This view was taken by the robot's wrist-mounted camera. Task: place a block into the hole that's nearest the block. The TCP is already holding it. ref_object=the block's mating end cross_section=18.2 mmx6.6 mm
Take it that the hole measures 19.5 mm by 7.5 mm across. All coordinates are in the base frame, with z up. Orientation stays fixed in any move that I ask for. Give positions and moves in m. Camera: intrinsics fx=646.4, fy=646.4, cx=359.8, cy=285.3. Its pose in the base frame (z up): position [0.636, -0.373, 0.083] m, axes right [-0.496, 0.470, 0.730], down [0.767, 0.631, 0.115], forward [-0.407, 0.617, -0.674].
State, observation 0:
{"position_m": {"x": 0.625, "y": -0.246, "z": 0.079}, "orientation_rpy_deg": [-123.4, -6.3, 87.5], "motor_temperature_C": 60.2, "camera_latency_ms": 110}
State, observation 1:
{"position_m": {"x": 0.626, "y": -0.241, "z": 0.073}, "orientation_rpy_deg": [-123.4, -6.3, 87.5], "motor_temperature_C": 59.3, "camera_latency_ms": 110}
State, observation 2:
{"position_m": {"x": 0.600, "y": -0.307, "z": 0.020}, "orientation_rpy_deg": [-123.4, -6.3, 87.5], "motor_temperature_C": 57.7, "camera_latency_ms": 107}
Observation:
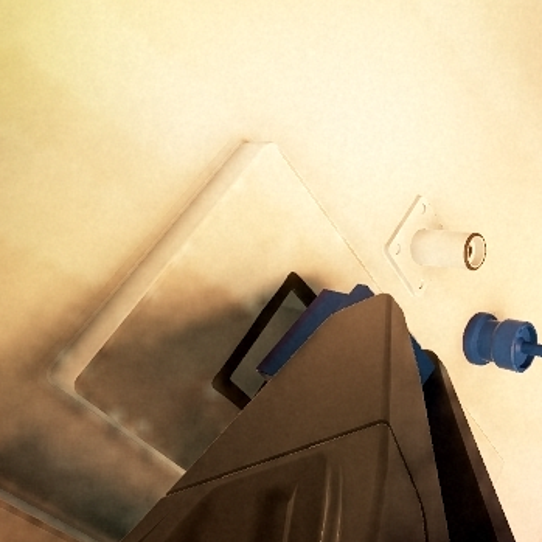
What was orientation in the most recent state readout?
[-123.4, -6.3, 87.5]

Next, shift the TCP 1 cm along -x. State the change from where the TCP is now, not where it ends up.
{"x": -0.010, "y": 0.000, "z": 0.000}

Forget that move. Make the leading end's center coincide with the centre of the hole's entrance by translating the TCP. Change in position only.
{"x": 0.002, "y": -0.001, "z": -0.005}

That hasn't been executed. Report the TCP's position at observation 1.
{"x": 0.626, "y": -0.241, "z": 0.073}
